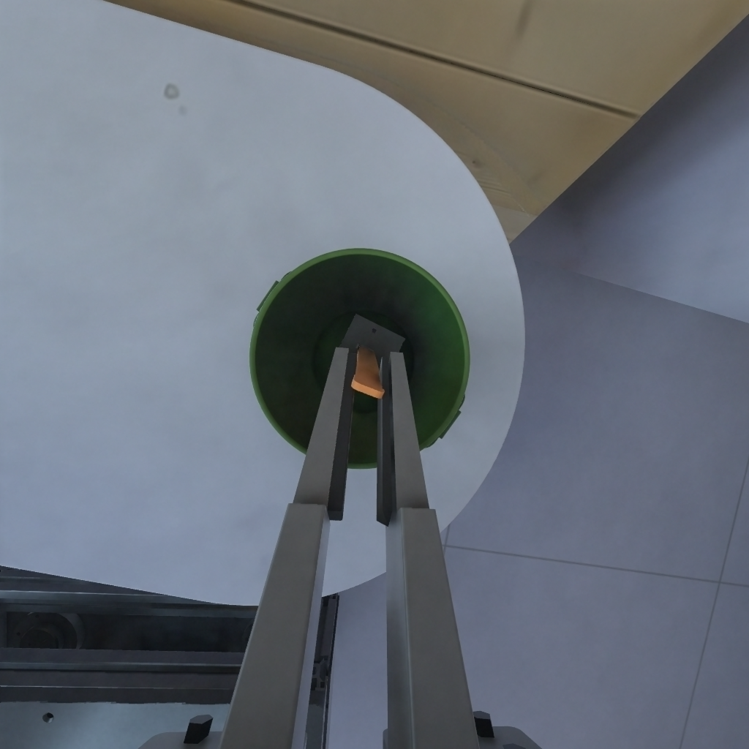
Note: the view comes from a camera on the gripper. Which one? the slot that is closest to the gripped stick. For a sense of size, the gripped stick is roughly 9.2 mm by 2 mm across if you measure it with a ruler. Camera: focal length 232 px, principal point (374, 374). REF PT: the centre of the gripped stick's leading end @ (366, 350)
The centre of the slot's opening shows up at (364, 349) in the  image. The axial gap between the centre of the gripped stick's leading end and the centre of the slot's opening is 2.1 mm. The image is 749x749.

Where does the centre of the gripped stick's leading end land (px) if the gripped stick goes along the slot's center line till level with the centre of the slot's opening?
(366, 350)
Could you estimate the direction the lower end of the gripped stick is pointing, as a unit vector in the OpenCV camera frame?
[-0.04, -0.25, 0.97]
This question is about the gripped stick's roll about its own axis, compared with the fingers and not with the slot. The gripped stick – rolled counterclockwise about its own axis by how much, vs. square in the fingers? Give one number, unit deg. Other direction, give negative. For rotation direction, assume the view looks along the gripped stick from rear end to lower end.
-18
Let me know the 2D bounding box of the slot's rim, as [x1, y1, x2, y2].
[355, 342, 374, 355]
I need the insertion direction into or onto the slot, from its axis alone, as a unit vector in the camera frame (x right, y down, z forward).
[-0.04, -0.05, 1.00]
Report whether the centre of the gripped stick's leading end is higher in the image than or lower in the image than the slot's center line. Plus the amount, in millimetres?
0.8 mm lower
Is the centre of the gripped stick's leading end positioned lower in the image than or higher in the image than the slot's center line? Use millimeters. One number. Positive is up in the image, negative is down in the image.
-0.8
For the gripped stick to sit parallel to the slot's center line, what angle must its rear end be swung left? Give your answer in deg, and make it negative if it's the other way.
0
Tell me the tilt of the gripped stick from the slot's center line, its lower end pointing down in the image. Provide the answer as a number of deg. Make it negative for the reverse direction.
-12
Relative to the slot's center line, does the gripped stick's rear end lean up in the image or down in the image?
Down
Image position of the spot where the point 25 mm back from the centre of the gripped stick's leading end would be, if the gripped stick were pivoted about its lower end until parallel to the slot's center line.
(366, 347)
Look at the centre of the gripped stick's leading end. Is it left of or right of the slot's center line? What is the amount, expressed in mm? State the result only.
0.8 mm right
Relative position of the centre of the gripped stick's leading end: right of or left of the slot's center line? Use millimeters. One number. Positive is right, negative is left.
+0.8
